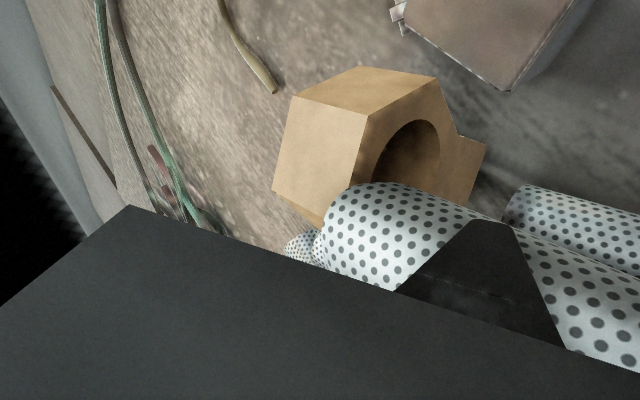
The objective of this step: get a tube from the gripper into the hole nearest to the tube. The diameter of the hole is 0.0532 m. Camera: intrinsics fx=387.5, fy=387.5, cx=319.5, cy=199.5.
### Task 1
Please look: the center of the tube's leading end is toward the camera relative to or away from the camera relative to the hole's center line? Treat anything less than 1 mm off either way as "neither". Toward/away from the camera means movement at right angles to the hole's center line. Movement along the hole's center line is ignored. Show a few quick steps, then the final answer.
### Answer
Leading end at (358, 230), hole at (407, 177)
Gap along the axis ≈ 3.0 mm
Pushed straight in, it lands at (353, 227)
Its miss has a component of 27.9 px toward the camera
Scale that way ≈ 1.23 px/mm
Offset = 27.9 / 1.23 = 22.7 mm
Answer: Toward
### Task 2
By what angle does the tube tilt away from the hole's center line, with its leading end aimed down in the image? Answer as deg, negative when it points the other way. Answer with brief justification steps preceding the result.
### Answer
Leading end at (358, 230)
20 mm back along its center line: (396, 252)
If it were straight, that would be at (397, 251)
The difference has a component of 0.8 px down in the image
At about 2.61 px/mm, that's 0.8 / 2.61 = 0.3 mm
Its tail end leans asin(0.3 / 20) = 1° that way, so its leading end points up in the image
Answer: -1
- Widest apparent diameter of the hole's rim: 118 px
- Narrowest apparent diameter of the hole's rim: 60 px
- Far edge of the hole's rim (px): (430, 191)
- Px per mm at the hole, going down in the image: 2.2
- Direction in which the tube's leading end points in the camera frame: [-0.67, -0.36, 0.65]
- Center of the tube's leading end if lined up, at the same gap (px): (412, 179)
